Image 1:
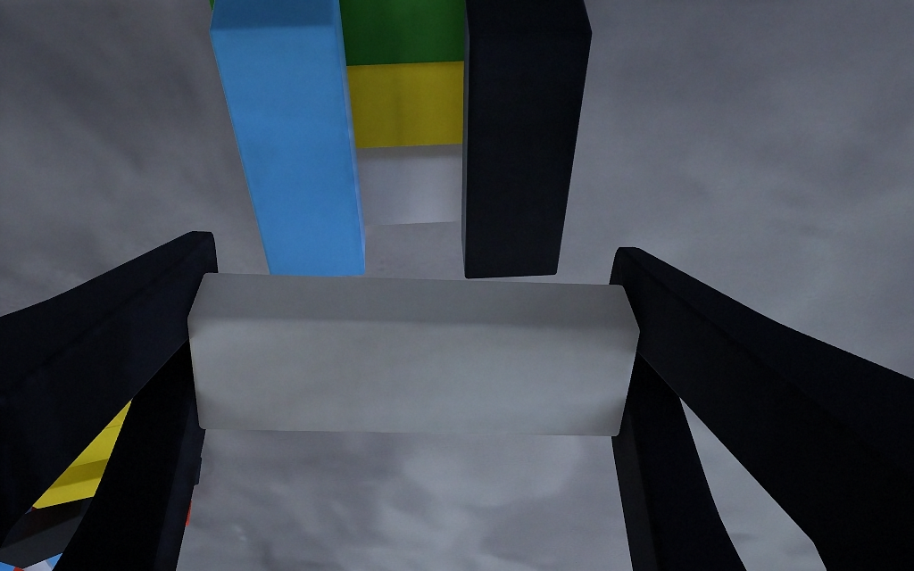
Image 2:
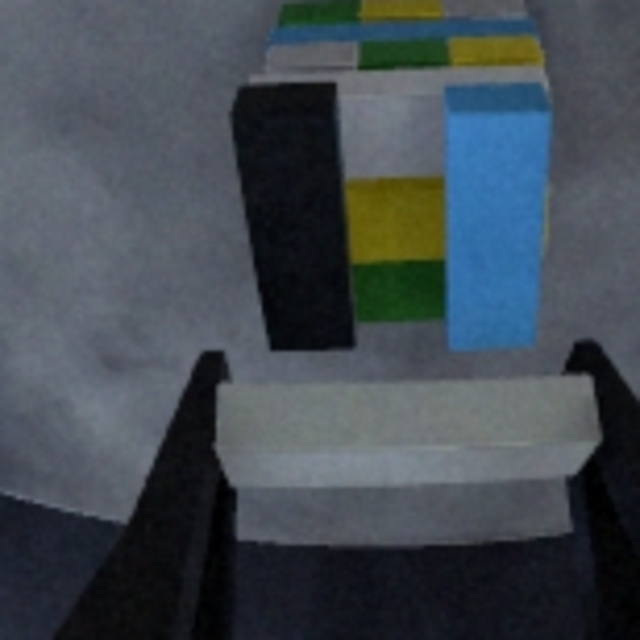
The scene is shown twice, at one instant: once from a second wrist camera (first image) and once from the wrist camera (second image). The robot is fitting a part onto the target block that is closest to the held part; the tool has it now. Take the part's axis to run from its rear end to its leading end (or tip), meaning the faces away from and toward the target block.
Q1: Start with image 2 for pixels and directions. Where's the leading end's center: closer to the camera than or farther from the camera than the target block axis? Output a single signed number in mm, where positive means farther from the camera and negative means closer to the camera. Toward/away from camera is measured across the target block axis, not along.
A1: -0.3
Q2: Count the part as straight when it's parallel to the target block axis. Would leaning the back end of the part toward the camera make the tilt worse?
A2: No
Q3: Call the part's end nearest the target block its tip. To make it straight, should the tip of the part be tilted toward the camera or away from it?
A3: The tip should be tilted 20° away from the camera.
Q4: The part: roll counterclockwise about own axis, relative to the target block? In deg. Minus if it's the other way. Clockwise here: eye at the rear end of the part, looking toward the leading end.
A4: -4
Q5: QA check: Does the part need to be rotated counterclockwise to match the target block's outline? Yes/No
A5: Yes
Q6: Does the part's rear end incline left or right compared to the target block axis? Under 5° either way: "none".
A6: none
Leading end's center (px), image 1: (414, 331)
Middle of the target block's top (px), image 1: (407, 108)
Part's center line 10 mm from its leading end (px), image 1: (415, 380)
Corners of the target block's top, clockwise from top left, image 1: (345, 66), (465, 62), (463, 146), (354, 150)
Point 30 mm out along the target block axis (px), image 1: (413, 255)
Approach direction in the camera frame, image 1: [-0.06, -0.78, 0.62]
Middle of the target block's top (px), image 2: (397, 227)
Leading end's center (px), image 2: (404, 402)
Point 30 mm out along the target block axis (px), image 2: (400, 344)
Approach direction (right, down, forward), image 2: [-0.08, -0.53, 0.85]
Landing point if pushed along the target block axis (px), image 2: (398, 226)
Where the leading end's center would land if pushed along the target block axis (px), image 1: (405, 109)
